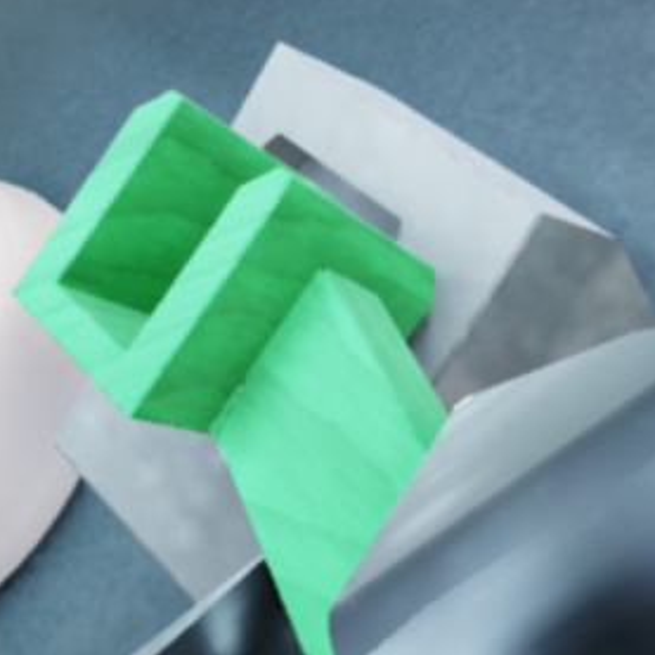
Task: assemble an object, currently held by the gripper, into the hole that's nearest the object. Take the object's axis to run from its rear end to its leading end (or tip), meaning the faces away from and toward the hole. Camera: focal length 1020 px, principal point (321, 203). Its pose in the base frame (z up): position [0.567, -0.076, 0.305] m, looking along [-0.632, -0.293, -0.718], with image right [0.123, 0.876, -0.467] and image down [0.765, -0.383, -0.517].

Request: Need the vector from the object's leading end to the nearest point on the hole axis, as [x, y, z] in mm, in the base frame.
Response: [-10.1, -7.6, 2.8]
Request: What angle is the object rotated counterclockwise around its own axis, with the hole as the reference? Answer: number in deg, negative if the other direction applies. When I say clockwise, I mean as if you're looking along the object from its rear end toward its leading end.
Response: 1
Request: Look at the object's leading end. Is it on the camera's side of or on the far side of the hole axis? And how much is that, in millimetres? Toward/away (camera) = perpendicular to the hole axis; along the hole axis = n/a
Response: camera's side, 11.5 mm
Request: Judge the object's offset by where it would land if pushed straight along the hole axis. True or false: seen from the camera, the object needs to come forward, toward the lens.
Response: False
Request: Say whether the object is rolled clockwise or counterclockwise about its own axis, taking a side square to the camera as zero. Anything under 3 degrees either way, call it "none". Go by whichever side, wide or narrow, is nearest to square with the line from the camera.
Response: clockwise
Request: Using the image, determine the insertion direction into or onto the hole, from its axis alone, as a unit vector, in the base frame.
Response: [-0.37, 0.16, -0.91]
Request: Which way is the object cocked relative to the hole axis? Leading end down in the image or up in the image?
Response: down
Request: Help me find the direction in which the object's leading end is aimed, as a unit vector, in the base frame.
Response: [-0.23, 0.06, -0.97]
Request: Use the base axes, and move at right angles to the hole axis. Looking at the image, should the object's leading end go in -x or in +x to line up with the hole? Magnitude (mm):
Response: -x, 10.1 mm
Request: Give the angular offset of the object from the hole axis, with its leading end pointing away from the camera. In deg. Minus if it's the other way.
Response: 1
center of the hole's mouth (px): (279, 273)
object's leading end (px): (326, 320)
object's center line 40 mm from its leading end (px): (141, 238)
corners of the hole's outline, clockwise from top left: (270, 126), (412, 227), (288, 430), (163, 314)
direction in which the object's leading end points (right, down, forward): [0.48, 0.31, 0.82]
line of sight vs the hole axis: 34 degrees
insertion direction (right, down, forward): [0.52, 0.13, 0.85]
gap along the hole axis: 4.7 mm
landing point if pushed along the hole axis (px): (343, 321)
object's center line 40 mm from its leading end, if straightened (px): (123, 308)
